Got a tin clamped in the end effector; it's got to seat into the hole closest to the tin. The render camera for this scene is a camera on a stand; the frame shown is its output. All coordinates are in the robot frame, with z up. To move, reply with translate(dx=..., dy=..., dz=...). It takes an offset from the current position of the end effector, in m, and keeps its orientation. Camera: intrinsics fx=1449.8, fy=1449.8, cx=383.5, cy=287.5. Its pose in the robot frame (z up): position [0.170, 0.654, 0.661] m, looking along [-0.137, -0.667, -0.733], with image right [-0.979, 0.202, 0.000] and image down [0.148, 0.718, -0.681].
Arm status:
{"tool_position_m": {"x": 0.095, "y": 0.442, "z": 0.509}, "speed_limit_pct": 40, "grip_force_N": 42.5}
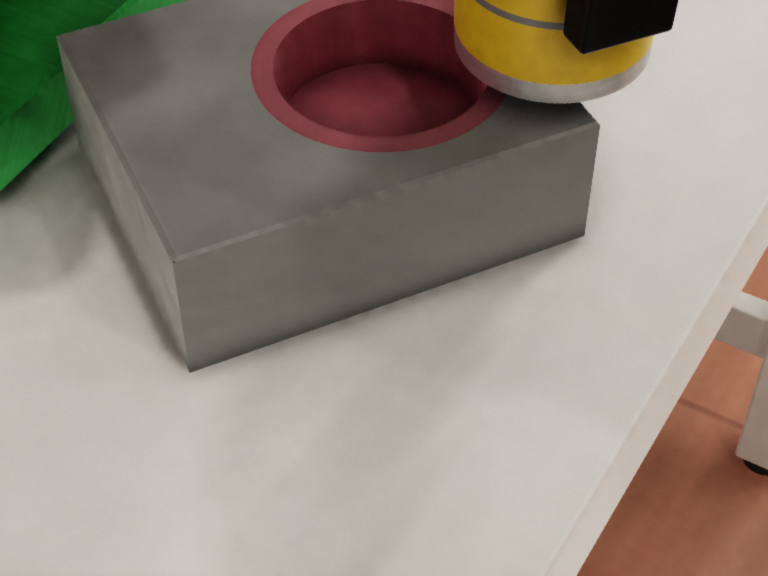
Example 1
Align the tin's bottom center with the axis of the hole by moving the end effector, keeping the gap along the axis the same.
translate(dx=0.033, dy=-0.004, dz=0.000)
